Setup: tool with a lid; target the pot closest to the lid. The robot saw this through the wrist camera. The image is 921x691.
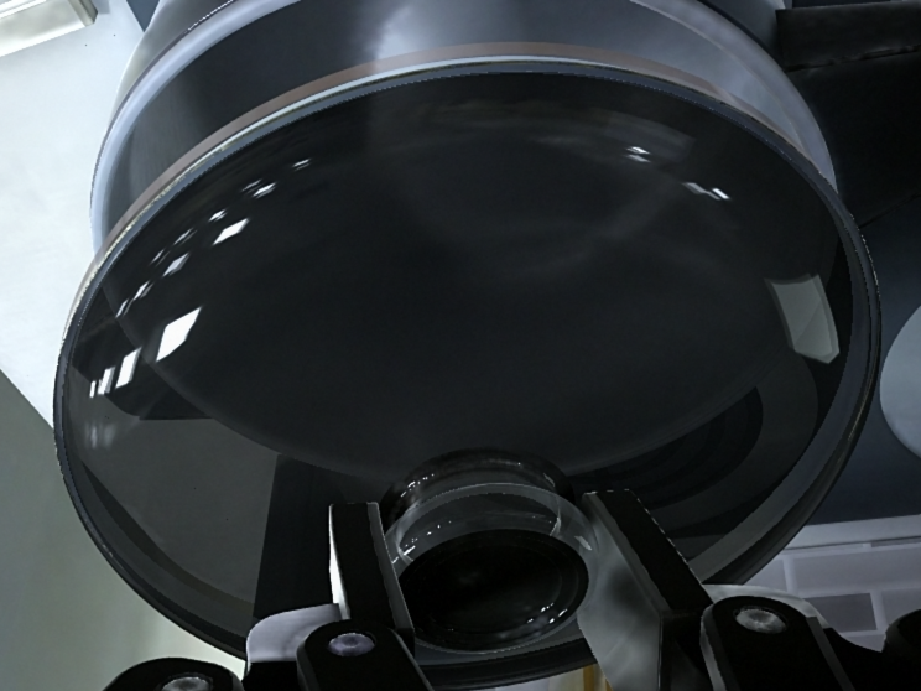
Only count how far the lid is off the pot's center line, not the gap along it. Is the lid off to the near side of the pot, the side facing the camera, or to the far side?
near
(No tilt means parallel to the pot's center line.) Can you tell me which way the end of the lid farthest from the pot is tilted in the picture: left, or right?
Right
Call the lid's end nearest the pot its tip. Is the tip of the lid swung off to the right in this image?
No.
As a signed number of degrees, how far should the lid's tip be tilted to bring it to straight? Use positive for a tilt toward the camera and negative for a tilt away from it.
+9°
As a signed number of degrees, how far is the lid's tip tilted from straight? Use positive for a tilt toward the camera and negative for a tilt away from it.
-9°
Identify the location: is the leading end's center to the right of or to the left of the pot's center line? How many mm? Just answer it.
2.2 mm right
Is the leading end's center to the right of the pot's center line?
yes
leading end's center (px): (454, 417)
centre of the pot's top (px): (447, 288)
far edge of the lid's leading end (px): (451, 645)
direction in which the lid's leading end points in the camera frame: [-0.04, -0.72, 0.69]
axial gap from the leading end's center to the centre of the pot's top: 28.4 mm
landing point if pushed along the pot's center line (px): (459, 285)
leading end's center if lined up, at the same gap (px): (440, 419)
